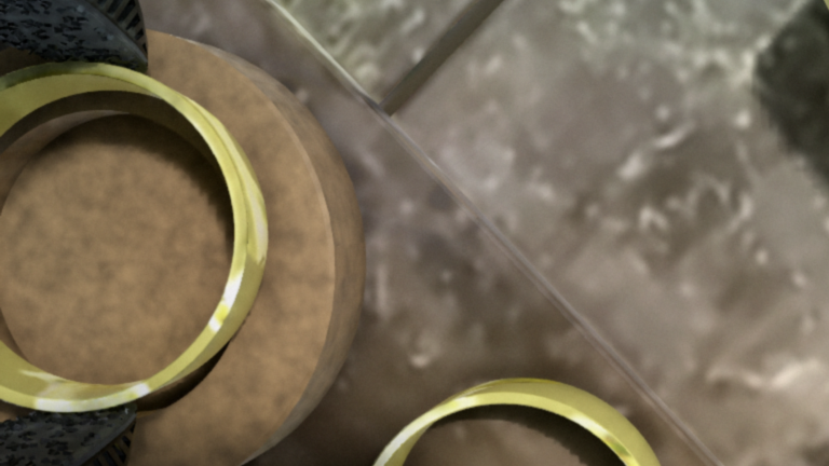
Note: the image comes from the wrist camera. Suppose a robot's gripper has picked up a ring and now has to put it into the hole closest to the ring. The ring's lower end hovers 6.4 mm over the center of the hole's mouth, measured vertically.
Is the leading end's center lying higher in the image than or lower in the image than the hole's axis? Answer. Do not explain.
Higher
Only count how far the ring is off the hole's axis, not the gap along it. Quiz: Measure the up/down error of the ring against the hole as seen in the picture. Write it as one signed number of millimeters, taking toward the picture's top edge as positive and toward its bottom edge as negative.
+4.7 mm
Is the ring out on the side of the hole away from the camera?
No
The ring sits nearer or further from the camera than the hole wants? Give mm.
Nearer, 5.7 mm.
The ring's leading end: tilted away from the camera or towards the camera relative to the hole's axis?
Away
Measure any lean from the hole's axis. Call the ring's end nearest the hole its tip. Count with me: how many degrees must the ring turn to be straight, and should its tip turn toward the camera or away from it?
13 degrees, toward the camera.
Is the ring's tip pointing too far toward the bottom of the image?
Yes
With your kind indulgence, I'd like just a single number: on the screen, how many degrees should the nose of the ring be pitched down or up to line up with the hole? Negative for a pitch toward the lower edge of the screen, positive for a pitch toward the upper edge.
+2°
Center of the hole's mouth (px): (100,266)
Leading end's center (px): (110,237)
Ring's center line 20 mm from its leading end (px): (72,235)
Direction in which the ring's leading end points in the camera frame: [-0.07, 0.02, 1.00]
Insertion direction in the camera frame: [0.14, -0.03, 0.99]
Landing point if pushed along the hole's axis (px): (129,235)
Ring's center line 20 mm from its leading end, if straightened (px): (43,242)
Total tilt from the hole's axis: 13°
